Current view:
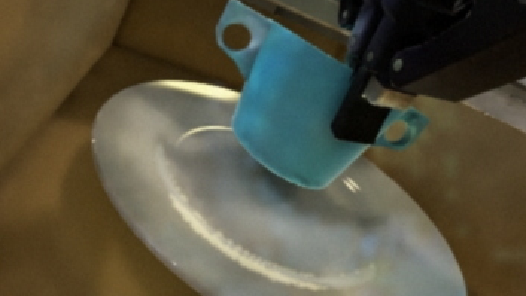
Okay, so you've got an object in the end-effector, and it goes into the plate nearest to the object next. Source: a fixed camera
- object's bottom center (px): [278, 151]
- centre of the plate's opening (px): [289, 166]
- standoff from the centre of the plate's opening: 0.0058 m
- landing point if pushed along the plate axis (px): [274, 160]
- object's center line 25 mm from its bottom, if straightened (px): [295, 114]

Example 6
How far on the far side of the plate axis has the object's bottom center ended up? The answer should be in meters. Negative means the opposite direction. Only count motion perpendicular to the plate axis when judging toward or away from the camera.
-0.0029

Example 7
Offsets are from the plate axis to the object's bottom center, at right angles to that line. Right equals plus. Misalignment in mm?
-9.4 mm

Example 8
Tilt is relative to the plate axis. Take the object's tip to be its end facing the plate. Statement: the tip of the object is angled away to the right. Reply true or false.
false

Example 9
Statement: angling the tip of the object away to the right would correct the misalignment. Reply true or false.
true

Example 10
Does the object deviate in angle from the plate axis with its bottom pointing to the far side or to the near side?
near side

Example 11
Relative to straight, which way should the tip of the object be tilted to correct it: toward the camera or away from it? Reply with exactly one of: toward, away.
away
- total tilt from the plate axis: 9°
